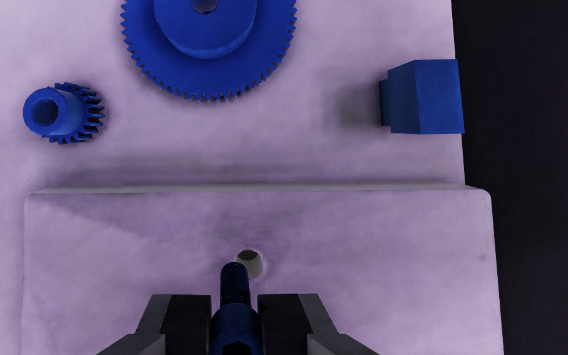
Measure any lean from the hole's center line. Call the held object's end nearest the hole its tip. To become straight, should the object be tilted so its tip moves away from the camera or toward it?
It should be tilted so its tip moves away from the camera.
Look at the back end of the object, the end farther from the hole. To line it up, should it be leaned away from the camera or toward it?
Toward it
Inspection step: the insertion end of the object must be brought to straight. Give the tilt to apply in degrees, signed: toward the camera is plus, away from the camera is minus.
-10°
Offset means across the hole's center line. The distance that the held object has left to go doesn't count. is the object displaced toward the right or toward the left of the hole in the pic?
toward the left
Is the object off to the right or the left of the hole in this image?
The left
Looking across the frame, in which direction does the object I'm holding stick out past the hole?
To the left.
